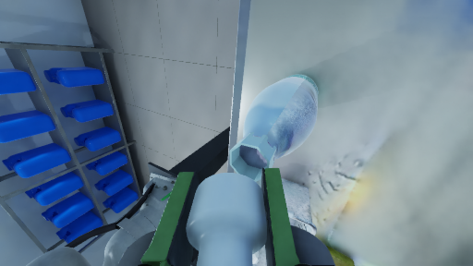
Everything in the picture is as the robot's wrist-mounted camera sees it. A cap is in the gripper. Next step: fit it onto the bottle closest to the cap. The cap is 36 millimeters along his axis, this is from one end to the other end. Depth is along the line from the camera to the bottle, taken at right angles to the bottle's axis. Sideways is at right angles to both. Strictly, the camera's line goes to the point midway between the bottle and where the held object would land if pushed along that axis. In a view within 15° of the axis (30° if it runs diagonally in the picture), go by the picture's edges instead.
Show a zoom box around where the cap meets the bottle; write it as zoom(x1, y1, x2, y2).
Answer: zoom(120, 56, 330, 266)
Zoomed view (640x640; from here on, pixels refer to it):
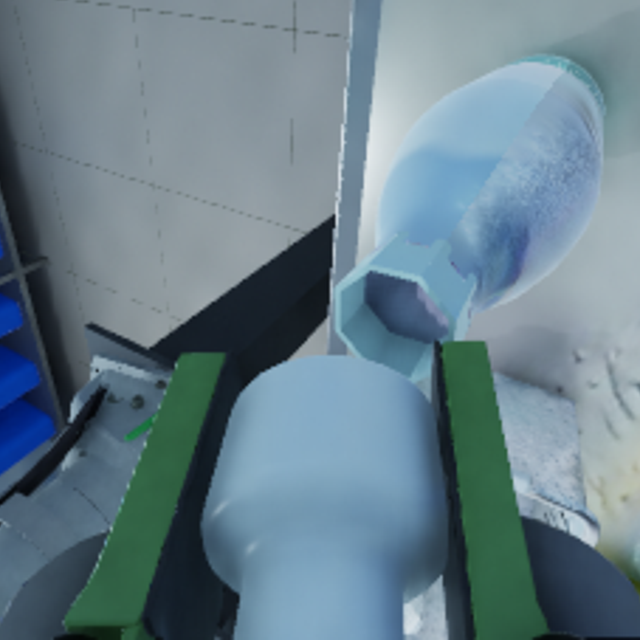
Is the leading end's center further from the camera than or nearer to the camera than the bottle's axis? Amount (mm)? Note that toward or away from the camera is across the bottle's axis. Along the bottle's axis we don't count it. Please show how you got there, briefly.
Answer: Leading end at [334, 428], bottle at [390, 326]
Gap along the axis ≈ 26.7 mm
Pushed straight on, it lands at [393, 340]
Its miss has a component of 10.1 px further from the camera
Scale that way ≈ 3.54 px/mm
Offset = 10.1 / 3.54 = 2.9 mm
Answer: further, 2.9 mm
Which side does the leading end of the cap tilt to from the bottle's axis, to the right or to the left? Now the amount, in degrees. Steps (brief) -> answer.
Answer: Leading end at [334, 428]
20 mm back along its center line: [325, 552]
If it were straight, that would be at [264, 533]
The difference has a component of 61.6 px to the right
At about 7.75 px/mm, that's 61.6 / 7.75 = 7.9 mm
Its rear end leans asin(7.9 / 20) = 23° that way, so its leading end points to the left
Answer: left, 23°
